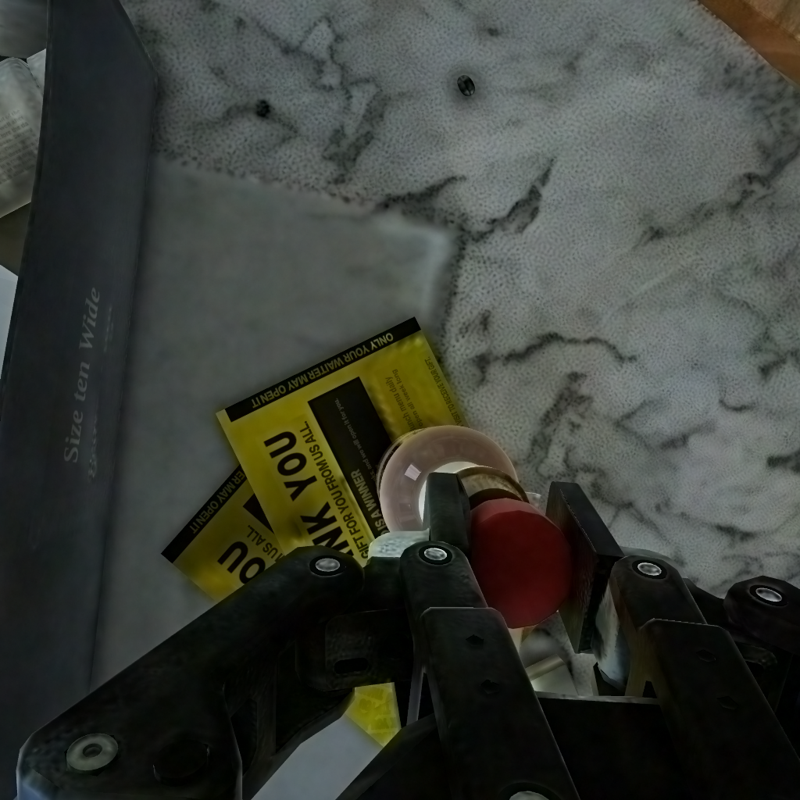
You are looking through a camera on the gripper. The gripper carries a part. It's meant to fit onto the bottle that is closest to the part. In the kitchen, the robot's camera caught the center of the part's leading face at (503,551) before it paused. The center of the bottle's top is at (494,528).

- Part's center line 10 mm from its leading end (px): (512,564)
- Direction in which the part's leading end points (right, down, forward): [-0.03, -0.06, 1.00]
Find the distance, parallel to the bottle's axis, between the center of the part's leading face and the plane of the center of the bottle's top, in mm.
Hard to tell from nearly end-on: roughly 0 to 17 mm. A look from the side would settle it.
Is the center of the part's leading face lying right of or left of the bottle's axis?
Right
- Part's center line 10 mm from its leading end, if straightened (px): (512,558)
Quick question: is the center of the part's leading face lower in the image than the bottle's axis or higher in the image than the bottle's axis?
Lower
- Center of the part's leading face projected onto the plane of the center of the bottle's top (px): (499,547)
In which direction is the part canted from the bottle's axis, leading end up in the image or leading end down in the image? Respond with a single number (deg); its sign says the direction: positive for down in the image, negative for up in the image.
-6
